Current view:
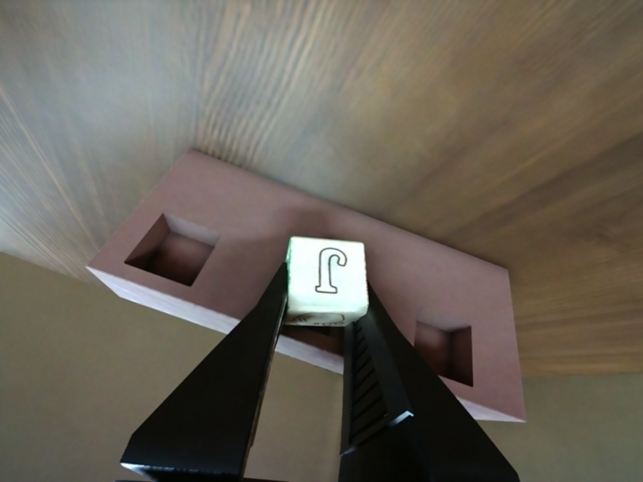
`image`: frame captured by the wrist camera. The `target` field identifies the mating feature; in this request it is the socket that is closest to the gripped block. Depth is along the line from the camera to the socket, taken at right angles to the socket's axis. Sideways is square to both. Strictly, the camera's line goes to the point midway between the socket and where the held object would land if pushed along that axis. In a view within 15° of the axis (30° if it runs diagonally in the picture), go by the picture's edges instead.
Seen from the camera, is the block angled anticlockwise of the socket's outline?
Yes

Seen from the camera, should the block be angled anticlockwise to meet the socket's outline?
No

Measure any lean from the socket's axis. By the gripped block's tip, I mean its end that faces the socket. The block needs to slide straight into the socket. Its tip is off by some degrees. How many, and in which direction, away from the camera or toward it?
4 degrees, away from the camera.

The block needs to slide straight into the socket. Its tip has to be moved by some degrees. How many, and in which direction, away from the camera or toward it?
4 degrees, toward the camera.

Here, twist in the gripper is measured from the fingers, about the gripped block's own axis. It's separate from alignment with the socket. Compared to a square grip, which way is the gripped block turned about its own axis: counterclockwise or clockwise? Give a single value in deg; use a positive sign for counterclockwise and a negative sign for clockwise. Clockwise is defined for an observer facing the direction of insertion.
7

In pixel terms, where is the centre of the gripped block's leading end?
(315, 293)

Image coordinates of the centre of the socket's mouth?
(313, 296)

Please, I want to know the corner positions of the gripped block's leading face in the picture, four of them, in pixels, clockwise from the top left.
(284, 262), (344, 267), (347, 327), (281, 325)

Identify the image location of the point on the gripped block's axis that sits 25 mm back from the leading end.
(326, 276)

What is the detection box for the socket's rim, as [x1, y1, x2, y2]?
[271, 259, 349, 338]

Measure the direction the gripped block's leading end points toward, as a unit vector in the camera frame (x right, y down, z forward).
[-0.20, 0.45, 0.87]

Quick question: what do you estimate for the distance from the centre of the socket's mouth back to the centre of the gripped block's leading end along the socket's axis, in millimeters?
4.0 mm

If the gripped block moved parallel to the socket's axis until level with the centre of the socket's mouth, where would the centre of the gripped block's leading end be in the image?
(313, 296)
